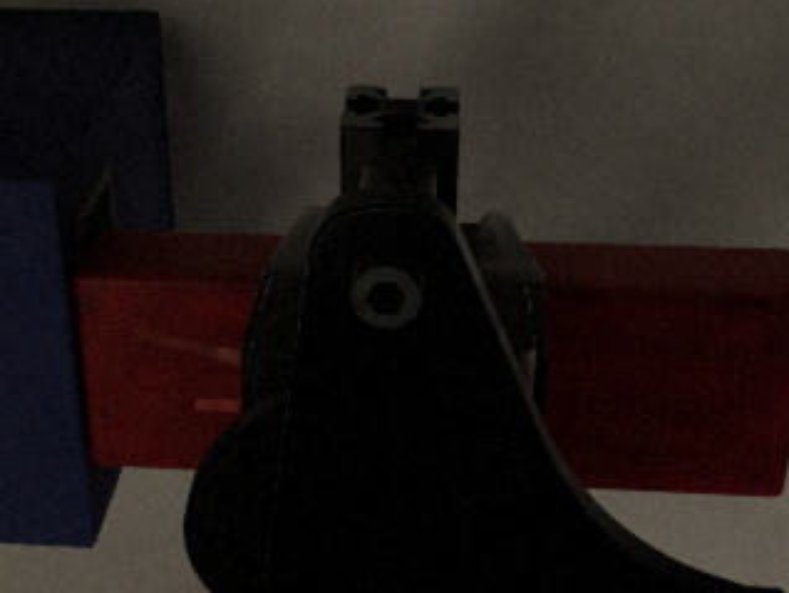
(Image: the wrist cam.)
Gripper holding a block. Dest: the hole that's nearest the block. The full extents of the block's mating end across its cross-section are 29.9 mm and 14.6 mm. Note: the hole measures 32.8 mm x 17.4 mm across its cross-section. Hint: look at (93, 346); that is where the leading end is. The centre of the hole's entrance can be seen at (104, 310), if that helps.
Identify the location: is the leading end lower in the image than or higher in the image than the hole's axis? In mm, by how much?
Lower, 5.1 mm
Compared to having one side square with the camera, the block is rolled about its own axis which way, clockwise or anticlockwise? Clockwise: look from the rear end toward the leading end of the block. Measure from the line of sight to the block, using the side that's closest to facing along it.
Anticlockwise
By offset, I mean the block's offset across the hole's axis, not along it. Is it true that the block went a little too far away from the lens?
No
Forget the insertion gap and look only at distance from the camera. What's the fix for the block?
Move it away from the camera.
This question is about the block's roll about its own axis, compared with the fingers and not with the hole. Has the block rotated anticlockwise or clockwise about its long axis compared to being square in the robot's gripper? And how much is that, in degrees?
Clockwise, 1°
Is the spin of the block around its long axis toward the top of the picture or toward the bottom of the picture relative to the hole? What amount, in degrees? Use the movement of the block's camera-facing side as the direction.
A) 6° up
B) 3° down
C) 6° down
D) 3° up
D
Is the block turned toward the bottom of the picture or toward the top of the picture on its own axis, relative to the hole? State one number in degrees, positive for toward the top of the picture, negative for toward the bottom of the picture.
3
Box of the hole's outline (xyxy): [77, 178, 127, 441]
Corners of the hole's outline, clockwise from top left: (108, 178), (127, 372), (100, 441), (77, 236)
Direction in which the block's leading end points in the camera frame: [-1.00, -0.05, 0.08]
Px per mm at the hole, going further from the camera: 1.7
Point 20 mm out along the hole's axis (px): (245, 315)
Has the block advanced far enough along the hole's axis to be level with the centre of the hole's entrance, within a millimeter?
Yes
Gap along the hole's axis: 0.7 mm
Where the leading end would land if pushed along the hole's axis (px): (88, 346)
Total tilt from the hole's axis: 1°
